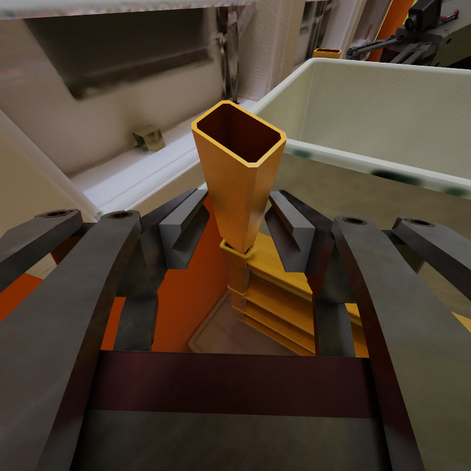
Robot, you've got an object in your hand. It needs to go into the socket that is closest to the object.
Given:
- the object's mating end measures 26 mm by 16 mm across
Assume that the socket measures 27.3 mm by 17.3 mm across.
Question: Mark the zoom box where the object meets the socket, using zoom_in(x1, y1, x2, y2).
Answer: zoom_in(170, 130, 300, 260)
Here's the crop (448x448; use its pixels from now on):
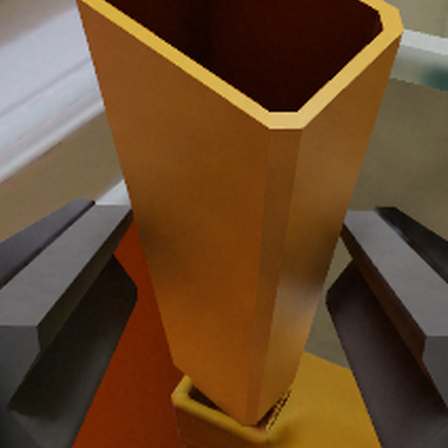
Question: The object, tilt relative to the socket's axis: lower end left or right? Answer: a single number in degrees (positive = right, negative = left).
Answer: 0
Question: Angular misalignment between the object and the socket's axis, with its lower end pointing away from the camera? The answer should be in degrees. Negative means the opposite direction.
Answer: +14
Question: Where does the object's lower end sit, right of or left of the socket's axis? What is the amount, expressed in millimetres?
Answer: 0.5 mm right
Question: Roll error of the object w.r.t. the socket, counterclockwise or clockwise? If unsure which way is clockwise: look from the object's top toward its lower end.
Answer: Clockwise
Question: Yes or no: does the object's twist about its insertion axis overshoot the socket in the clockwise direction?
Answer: Yes
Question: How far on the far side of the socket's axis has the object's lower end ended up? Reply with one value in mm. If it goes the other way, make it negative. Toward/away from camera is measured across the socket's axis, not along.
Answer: -0.4
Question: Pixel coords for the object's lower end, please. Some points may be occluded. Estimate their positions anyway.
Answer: x=232, y=388
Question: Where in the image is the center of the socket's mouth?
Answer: x=231, y=393
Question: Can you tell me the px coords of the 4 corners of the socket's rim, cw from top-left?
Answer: x=209, y=360, x=278, y=390, x=255, y=429, x=184, y=396
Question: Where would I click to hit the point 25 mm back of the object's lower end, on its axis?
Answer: x=232, y=362
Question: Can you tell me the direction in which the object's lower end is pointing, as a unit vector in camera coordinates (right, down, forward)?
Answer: [0.01, 0.35, 0.94]
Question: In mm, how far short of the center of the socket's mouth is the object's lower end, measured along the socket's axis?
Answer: 4.0 mm
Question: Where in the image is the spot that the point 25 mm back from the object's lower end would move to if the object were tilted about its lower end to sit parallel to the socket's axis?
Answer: x=232, y=344
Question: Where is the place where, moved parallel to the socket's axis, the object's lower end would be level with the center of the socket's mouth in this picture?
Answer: x=232, y=394
